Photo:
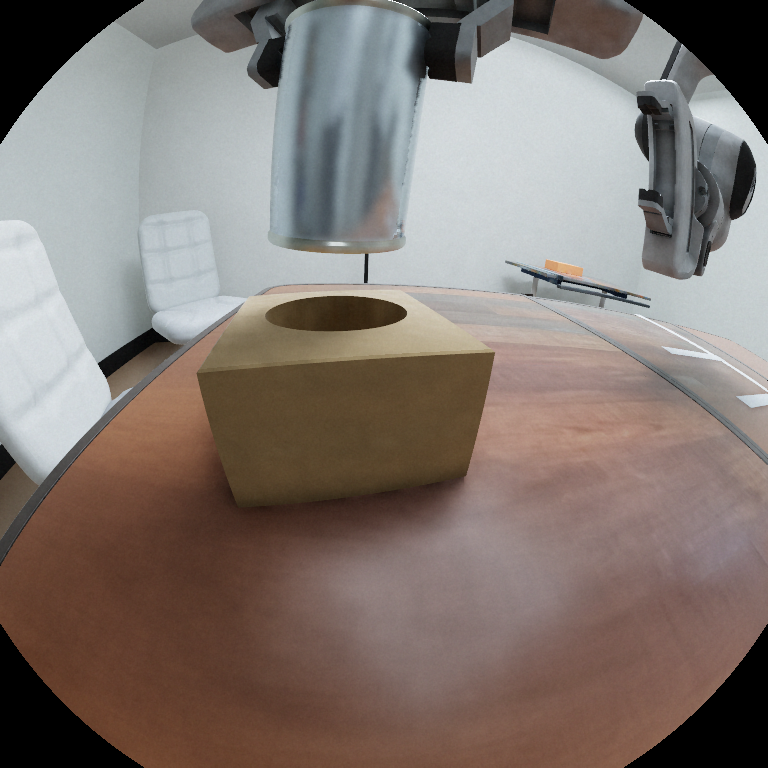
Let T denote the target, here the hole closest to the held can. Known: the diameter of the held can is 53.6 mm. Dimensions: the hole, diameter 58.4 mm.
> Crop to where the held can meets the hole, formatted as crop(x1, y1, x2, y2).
crop(110, 0, 550, 440)
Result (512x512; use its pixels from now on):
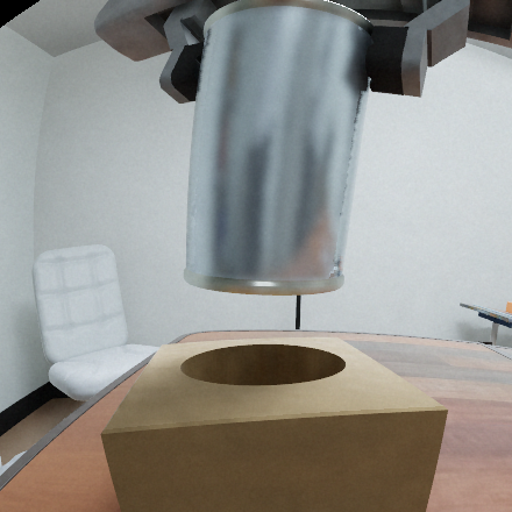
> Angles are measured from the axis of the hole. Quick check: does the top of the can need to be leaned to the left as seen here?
Yes.
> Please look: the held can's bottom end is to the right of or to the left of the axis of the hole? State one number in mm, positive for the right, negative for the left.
0.1
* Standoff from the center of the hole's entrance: 29.6 mm
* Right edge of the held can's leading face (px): (342, 282)
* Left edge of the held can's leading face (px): (184, 276)
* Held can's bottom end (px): (263, 276)
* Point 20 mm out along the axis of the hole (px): (263, 304)
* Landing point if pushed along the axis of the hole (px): (263, 360)
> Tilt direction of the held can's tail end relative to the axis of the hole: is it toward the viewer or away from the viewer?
Toward
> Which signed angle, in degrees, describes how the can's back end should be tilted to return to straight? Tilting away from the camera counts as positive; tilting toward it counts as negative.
+11°
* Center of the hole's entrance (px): (263, 360)
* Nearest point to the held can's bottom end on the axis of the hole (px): (263, 276)
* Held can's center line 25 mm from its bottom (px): (269, 204)
